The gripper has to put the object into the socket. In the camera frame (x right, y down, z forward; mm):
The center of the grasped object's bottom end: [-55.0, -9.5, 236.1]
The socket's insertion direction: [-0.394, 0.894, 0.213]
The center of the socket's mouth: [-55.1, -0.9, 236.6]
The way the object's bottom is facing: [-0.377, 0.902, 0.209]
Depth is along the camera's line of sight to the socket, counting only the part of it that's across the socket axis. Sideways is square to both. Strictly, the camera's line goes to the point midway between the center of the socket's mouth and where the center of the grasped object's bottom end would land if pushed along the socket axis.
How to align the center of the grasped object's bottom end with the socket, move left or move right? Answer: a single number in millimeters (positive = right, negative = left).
3.0
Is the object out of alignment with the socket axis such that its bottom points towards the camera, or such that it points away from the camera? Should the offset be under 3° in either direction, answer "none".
none
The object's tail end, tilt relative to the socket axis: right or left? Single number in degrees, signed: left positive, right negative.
1
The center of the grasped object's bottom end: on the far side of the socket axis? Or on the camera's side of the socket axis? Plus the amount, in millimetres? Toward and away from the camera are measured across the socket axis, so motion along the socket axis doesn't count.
1.9 mm to the far side
